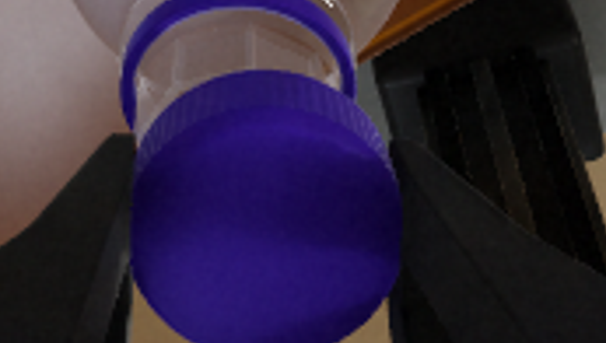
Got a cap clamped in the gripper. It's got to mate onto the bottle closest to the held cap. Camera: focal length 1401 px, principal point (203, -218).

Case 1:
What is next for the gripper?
Tilt the cap's rear end 11.6° away from the camera, pivoting on its leading end. Shift the cap 3 mm left. Then guide it straight on.
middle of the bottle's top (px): (238, 149)
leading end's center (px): (261, 188)
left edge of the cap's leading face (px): (130, 192)
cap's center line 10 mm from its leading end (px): (265, 238)
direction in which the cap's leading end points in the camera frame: [0.00, -0.25, 0.97]
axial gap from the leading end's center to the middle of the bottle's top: 7 mm
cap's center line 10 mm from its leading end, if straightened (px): (264, 254)
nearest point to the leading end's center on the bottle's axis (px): (239, 188)
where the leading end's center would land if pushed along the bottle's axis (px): (260, 148)
